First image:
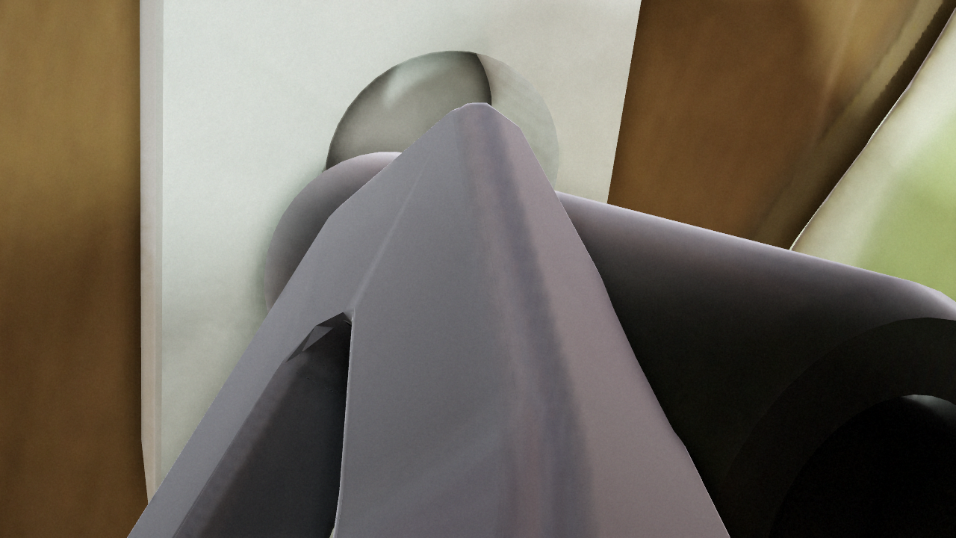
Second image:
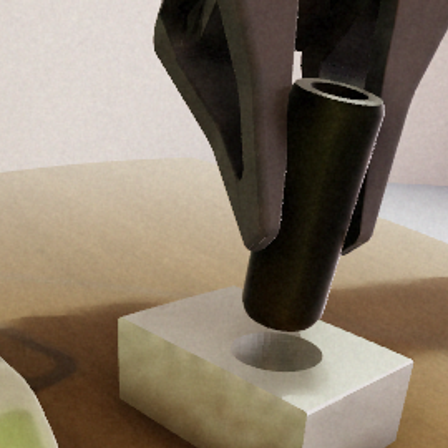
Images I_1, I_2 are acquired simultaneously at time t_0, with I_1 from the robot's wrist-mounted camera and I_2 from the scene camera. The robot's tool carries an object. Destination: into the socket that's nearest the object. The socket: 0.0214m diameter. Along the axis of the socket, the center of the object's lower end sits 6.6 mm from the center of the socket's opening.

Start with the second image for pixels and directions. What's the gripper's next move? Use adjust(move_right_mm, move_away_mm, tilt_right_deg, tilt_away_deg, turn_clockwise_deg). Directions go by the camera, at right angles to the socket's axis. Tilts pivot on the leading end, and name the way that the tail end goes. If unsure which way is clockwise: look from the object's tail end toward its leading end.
adjust(0.1, -9.7, -5, 12, 0)
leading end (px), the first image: x=376, y=270
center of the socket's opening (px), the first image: x=445, y=172
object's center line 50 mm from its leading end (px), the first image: x=805, y=505
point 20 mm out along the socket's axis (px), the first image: x=530, y=260
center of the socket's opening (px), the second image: x=276, y=350
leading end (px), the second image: x=281, y=309
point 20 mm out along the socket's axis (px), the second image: x=286, y=268
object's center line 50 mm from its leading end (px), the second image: x=333, y=110
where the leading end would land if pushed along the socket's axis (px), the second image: x=278, y=334
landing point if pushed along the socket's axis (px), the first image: x=357, y=240
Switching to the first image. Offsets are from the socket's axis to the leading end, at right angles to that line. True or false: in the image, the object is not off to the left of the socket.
False
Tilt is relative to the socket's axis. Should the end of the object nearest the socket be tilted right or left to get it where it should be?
right
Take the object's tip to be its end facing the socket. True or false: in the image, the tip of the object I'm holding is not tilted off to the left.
False
